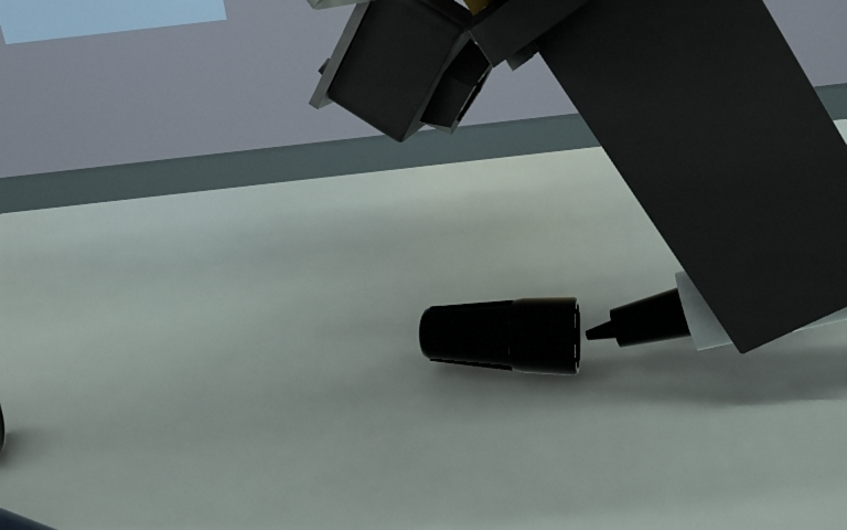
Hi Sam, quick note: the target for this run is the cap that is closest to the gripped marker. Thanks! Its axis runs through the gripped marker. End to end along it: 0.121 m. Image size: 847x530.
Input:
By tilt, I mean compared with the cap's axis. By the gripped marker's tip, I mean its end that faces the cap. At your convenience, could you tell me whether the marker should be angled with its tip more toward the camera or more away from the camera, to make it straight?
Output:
Toward
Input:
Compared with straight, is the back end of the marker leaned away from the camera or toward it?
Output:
Toward the camera
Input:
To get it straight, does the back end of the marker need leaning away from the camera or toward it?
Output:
Away from the camera
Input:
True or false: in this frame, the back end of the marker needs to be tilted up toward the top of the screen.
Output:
False
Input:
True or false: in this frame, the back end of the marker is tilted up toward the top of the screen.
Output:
True
